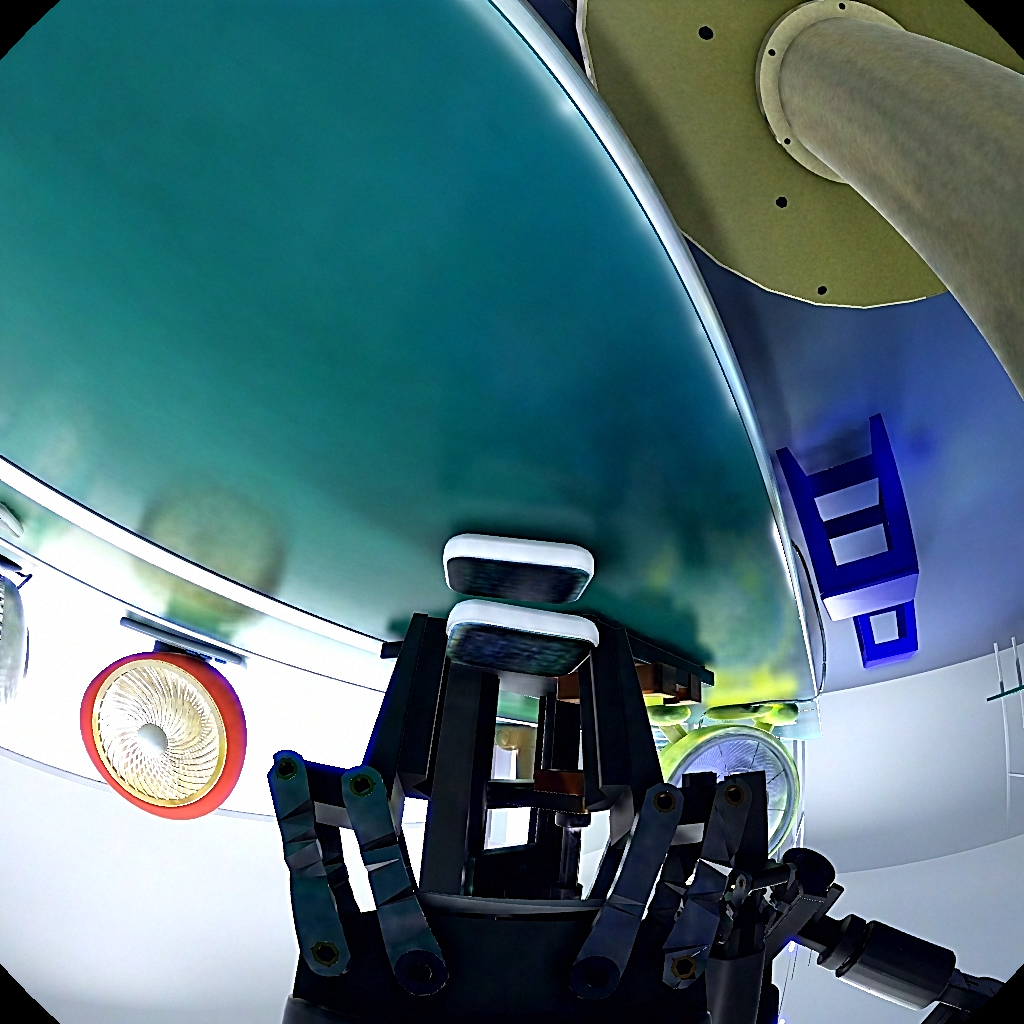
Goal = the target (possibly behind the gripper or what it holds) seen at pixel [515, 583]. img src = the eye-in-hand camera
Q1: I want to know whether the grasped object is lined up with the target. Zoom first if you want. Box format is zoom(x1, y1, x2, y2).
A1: zoom(400, 420, 670, 690)
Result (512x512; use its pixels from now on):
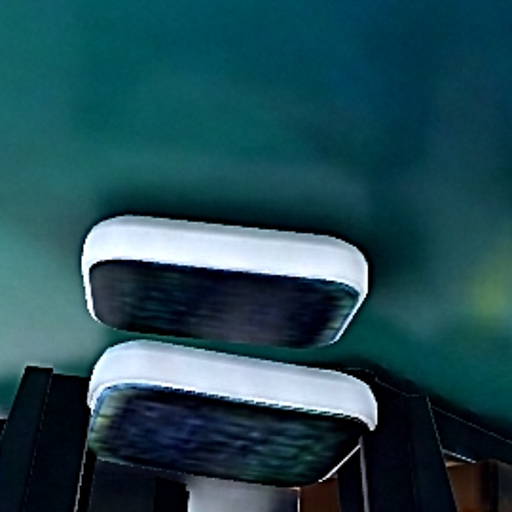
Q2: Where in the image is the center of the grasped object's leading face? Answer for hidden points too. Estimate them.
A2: (224, 388)
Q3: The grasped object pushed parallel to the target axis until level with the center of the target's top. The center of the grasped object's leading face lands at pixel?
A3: (229, 325)
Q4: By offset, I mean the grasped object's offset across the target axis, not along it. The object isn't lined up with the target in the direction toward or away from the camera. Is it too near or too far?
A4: Too far
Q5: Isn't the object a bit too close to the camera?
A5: No
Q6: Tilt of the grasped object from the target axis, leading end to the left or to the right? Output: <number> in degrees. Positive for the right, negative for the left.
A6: -1
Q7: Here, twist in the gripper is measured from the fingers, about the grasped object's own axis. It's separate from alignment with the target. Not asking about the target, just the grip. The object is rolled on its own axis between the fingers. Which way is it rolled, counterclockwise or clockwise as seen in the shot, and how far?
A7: Clockwise, 10°
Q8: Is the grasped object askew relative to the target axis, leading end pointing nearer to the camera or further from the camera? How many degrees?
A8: 11° further
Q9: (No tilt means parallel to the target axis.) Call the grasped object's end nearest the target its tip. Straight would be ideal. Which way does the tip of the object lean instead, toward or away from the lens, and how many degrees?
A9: Away from the lens, 11°
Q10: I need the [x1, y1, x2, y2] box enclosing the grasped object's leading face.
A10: [98, 327, 365, 436]
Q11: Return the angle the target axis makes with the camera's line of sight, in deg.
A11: 70
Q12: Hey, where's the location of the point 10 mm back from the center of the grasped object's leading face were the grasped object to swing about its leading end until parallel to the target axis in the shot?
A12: (219, 443)
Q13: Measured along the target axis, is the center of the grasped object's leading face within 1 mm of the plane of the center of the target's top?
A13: no
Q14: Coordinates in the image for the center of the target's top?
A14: (219, 310)
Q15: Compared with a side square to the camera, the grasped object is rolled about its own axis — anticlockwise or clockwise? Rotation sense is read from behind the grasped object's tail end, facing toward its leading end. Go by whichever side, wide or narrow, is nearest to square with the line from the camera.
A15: clockwise
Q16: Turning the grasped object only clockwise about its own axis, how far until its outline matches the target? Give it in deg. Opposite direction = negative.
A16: -9
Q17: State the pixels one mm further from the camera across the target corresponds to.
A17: 2.0
